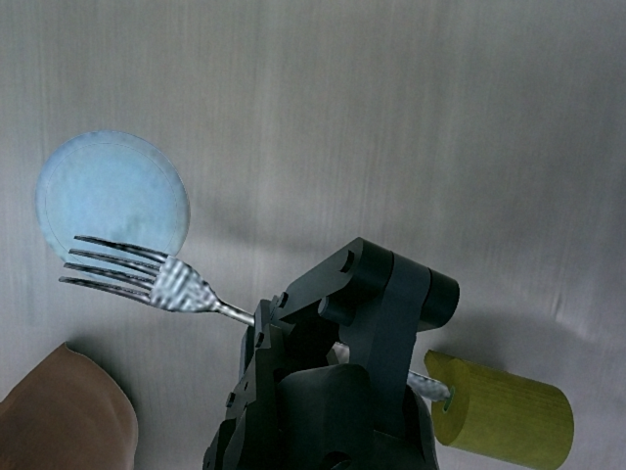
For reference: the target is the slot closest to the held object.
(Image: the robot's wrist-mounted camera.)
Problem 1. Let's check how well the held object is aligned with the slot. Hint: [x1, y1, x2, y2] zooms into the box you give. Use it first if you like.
[360, 330, 470, 440]
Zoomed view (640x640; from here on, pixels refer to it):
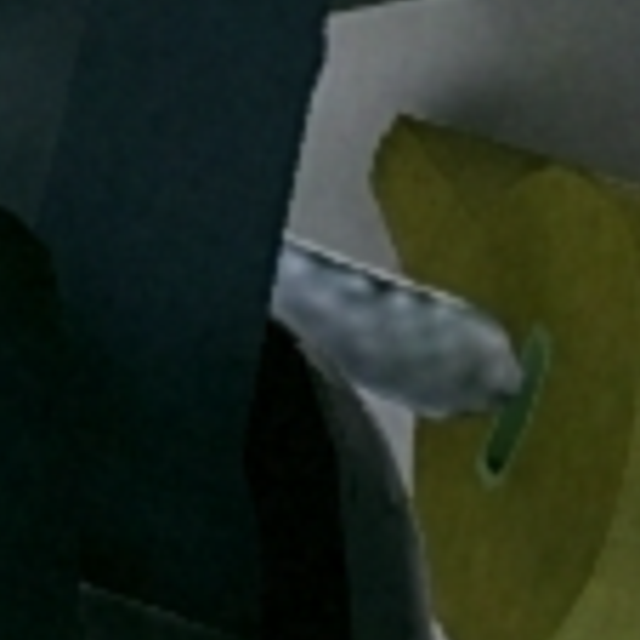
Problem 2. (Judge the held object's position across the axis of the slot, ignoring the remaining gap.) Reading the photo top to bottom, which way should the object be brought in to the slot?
Toward the bottom
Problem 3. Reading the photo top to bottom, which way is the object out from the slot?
Toward the top
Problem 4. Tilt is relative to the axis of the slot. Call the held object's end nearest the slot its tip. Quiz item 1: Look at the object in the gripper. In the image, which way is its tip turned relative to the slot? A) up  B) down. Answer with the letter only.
B
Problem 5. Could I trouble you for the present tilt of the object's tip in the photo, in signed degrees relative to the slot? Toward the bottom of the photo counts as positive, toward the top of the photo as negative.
+5°
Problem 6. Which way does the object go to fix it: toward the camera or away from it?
Away from the camera, 3.5 mm.
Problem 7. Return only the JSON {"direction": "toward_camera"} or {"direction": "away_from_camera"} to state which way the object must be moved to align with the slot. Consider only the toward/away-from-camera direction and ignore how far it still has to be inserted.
{"direction": "away_from_camera"}
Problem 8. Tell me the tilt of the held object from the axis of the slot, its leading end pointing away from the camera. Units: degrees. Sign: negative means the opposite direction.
7
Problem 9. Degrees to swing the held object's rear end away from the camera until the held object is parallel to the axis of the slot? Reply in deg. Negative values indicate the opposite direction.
7
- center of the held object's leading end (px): (512, 387)
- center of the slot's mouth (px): (516, 410)
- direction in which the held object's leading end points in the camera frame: [0.90, 0.40, 0.18]
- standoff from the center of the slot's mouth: 2.3 mm
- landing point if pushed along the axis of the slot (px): (539, 395)
